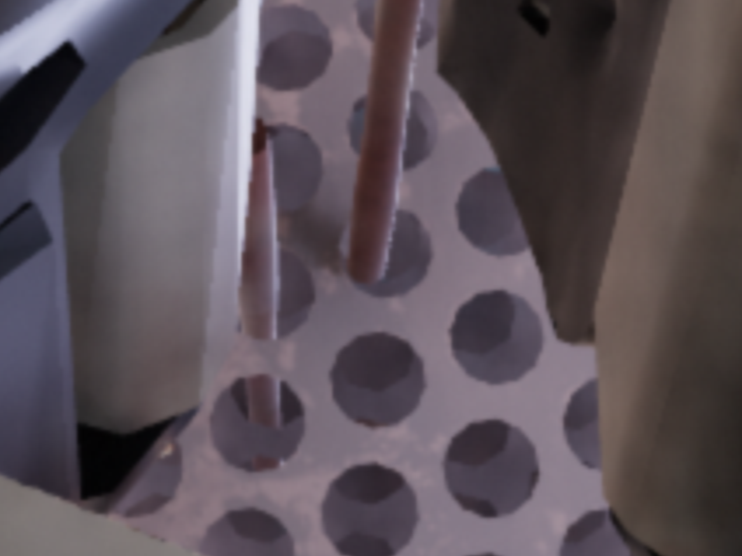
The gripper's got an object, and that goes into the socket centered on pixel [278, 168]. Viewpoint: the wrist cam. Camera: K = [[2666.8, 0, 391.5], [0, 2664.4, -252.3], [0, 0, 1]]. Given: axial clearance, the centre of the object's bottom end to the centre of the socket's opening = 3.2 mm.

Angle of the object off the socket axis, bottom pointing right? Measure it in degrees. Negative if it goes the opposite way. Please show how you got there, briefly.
Bottom at (366, 266)
30 mm back along its center line: (383, 127)
If it were straight, that would be at (375, 171)
The difference has a component of 7.8 px right
At about 13.43 px/mm, that's 7.8 / 13.43 = 0.6 mm
Its upper end leans asin(0.6 / 30) = 1° that way, so its bottom points left
Answer: -1
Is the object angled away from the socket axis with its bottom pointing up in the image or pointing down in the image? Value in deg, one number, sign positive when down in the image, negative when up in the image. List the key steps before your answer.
Bottom at (366, 266)
30 mm back along its center line: (383, 127)
If it were straight, that would be at (375, 171)
The difference has a component of 44.8 px up in the image
At about 13.06 px/mm, that's 44.8 / 13.06 = 3.4 mm
Its upper end leans asin(3.4 / 30) = 7° that way, so its bottom points down in the image
Answer: 7
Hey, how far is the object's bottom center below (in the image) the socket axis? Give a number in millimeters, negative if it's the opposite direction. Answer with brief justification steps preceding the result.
Bottom at (366, 266), socket at (278, 168)
Gap along the axis ≈ 3.2 mm
Pushed straight in, it lands at (366, 275)
Its miss has a component of 106.2 px down in the image
Scale that way ≈ 11.42 px/mm
Offset = 106.2 / 11.42 = 9.3 mm
Answer: 9.3
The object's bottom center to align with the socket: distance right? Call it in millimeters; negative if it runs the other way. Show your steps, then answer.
Bottom at (366, 266), socket at (278, 168)
Gap along the axis ≈ 3.2 mm
Pushed straight in, it lands at (366, 275)
Its miss has a component of 88.9 px right
Scale that way ≈ 11.61 px/mm
Offset = 88.9 / 11.61 = 7.7 mm
Answer: -7.7
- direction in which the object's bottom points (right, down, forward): [-0.05, 0.51, 0.86]
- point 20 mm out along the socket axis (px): (276, 101)
